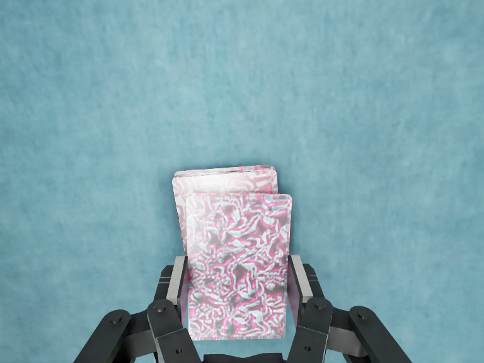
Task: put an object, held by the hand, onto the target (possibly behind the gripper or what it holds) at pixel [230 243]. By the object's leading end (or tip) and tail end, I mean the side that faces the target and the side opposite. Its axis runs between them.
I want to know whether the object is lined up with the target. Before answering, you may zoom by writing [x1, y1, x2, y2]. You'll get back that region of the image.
[110, 123, 350, 363]
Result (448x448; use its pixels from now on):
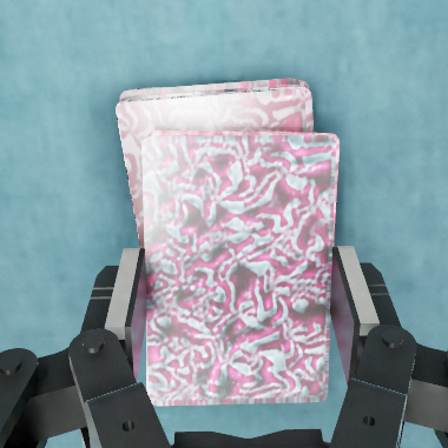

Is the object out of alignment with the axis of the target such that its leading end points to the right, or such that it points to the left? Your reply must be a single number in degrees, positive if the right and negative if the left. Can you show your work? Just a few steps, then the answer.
Leading end at [239, 269]
10 mm back along its center line: [240, 284]
If it were straight, that would be at [238, 289]
The difference has a component of 2.0 px to the right
At about 3.36 px/mm, that's 2.0 / 3.36 = 0.6 mm
Its tail end leans asin(0.6 / 10) = 3° that way, so its leading end points to the left
Answer: -3

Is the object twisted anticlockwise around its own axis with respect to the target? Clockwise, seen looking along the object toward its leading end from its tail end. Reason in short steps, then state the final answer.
Across its leading end, its midline runs from [145, 269] to [332, 270]
Matched to the target, that would run from [146, 279] to [331, 259]
So it's rolled about 7° clockwise
Answer: no

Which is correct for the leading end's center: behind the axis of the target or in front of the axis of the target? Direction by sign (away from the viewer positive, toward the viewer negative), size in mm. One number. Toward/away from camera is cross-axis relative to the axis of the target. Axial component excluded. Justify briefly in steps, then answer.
Leading end at [239, 269], target at [225, 224]
Gap along the axis ≈ 12.1 mm
Pushed straight on, it lands at [241, 248]
Its miss has a component of 22.4 px away from the viewer
Scale that way ≈ 2.64 px/mm
Offset = 22.4 / 2.64 = 8.5 mm
Answer: 8.5

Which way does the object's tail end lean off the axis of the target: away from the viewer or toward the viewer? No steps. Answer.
toward

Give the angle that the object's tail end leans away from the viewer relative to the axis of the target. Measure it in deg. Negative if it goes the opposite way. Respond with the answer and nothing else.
-9

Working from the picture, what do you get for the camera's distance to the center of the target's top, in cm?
20.9 cm

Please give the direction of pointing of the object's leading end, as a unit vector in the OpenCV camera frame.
[-0.04, -0.19, 0.98]

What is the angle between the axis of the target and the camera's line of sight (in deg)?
31

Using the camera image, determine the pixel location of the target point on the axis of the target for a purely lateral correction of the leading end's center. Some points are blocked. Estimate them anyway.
[223, 244]
